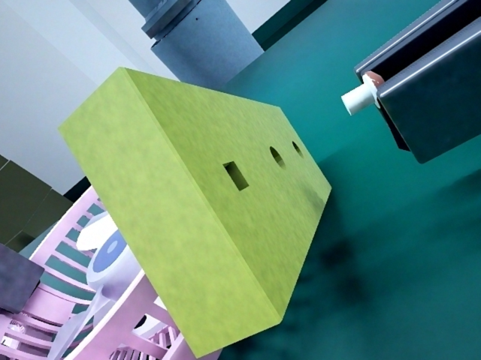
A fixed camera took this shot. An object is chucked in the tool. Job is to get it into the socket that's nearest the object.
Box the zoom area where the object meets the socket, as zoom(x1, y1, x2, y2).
zoom(250, 70, 430, 250)
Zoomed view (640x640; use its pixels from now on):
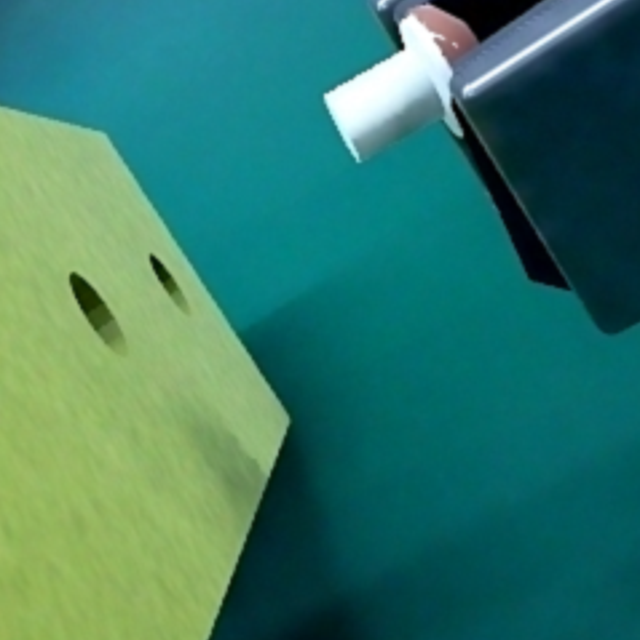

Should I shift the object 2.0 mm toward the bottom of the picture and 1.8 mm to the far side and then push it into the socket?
No. Tilt the object's rear end 5 deg toward the top of the picture and 3 deg to the near side, pivoting on its leading end. Then make that move, and guide it straight in.

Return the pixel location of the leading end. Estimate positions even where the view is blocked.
(341, 129)

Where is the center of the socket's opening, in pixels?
(99, 314)

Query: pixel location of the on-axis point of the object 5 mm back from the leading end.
(395, 99)

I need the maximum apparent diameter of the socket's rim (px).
101 px

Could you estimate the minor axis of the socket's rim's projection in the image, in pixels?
24 px

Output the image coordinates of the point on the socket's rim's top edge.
(70, 272)

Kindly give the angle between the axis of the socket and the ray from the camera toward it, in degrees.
76 deg

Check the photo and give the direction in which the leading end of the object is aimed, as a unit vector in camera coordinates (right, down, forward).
[-0.84, 0.45, 0.31]

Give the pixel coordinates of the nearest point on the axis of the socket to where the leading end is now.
(354, 148)

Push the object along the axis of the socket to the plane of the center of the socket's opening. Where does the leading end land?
(83, 299)
